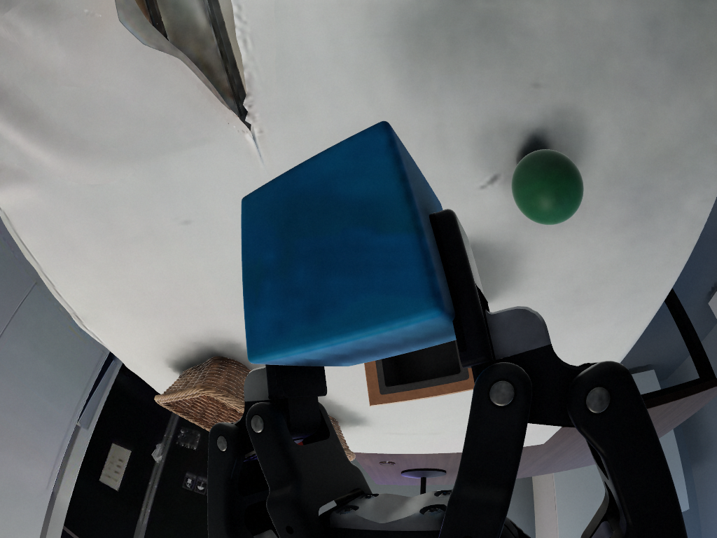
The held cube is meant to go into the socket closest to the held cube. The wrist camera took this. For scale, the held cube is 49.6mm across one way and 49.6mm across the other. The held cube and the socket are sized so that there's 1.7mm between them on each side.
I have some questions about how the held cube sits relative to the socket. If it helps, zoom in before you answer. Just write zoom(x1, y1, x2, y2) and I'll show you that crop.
zoom(220, 158, 600, 538)
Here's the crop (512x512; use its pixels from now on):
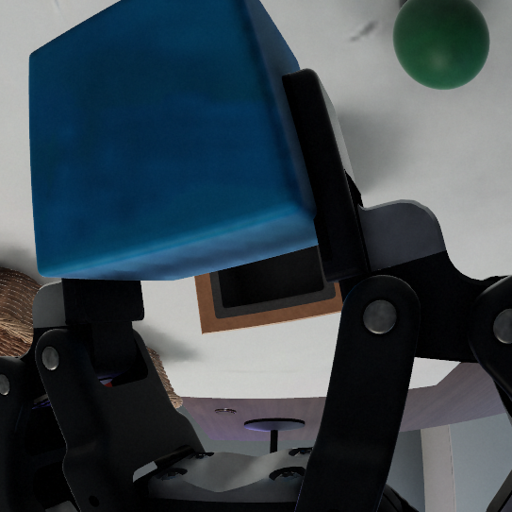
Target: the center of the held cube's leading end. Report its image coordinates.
(235, 170)
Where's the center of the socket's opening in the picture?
(263, 248)
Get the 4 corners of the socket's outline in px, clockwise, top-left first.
(208, 210), (303, 184), (324, 289), (223, 308)
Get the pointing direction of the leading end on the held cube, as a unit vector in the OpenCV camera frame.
[0.47, 0.25, 0.84]
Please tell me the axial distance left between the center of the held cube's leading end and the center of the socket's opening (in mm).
105.4 mm
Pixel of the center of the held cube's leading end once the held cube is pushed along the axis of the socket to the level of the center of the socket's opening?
(318, 223)
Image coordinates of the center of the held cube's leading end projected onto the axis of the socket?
(144, 214)
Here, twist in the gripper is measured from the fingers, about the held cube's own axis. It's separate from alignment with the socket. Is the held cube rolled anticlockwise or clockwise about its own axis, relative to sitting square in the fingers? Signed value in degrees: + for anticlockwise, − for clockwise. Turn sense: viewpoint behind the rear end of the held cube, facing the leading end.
1
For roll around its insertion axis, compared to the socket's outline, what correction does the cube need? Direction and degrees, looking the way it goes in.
Clockwise 2°
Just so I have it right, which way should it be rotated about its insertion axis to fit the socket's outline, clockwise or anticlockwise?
Clockwise
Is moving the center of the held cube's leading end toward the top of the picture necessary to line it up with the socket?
No
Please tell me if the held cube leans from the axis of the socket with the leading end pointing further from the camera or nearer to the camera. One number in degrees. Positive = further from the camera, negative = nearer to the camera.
1
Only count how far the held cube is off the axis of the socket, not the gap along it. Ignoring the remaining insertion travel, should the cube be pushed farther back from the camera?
Yes.
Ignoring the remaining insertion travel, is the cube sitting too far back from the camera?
No.
